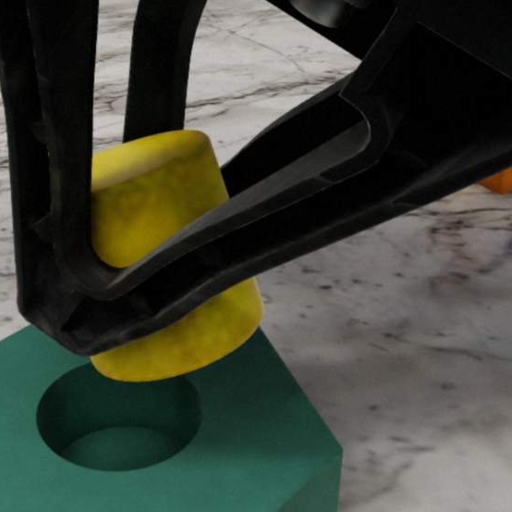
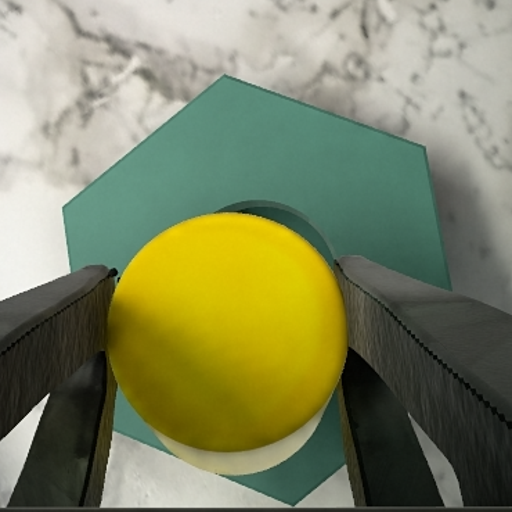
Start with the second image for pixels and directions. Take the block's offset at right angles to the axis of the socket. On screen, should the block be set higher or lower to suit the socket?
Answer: higher
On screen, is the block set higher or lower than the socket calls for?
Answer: lower
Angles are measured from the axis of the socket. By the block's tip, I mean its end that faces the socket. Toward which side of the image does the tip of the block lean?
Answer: Left
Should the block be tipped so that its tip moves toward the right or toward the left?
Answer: Its tip should move toward the right.
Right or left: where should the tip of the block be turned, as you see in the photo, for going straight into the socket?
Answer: right
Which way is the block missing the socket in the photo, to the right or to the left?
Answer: It's missing it to the left.
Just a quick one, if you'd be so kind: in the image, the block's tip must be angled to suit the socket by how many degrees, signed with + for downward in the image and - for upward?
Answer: -20°
